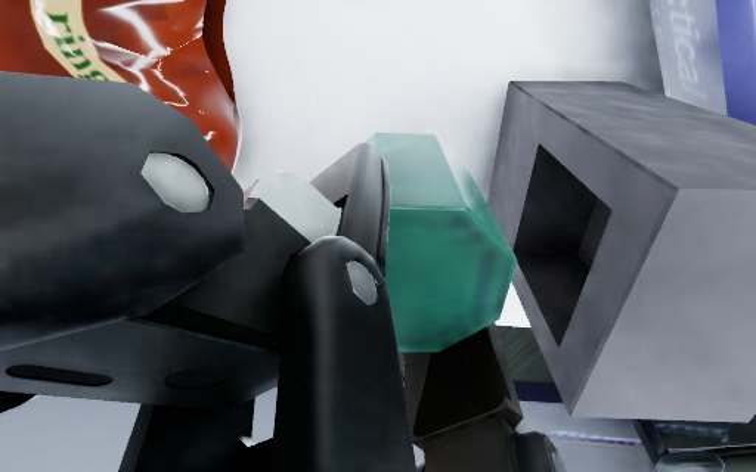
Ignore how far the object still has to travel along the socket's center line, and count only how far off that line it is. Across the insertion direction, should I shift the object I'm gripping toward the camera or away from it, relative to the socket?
I should shift it away from the camera.
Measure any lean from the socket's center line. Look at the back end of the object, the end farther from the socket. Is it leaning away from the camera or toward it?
Toward it
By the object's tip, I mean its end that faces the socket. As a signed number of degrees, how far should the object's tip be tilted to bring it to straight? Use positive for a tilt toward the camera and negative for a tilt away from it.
+3°
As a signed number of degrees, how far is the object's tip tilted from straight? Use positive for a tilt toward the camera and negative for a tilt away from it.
-3°
